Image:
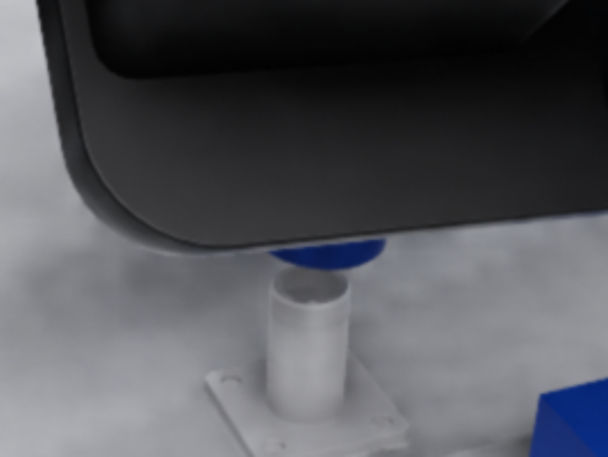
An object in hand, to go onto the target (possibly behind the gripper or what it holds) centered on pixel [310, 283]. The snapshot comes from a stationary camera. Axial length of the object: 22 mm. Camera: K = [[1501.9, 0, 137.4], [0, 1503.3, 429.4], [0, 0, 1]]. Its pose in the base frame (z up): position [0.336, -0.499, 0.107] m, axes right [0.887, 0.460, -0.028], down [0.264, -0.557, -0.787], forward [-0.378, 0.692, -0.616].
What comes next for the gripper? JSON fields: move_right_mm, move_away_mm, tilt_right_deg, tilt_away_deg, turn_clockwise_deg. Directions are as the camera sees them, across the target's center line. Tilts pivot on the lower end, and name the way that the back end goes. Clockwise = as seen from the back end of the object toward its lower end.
{"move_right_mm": -0.5, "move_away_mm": -4.9, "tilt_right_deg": -5, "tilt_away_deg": 0, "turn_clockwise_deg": 0}
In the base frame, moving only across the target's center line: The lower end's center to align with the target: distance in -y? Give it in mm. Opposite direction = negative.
+5
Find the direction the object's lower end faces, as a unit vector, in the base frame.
[-0.08, -0.03, -1.00]
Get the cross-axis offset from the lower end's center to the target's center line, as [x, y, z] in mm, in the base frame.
[1.3, -4.8, 0.0]
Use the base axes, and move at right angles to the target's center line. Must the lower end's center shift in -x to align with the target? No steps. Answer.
No
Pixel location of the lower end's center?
(317, 235)
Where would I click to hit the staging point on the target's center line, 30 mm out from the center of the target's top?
(324, 2)
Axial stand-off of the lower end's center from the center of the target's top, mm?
3 mm
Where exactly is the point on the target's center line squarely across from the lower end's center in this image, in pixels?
(311, 260)
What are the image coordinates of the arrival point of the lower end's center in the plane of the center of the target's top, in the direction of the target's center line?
(316, 258)
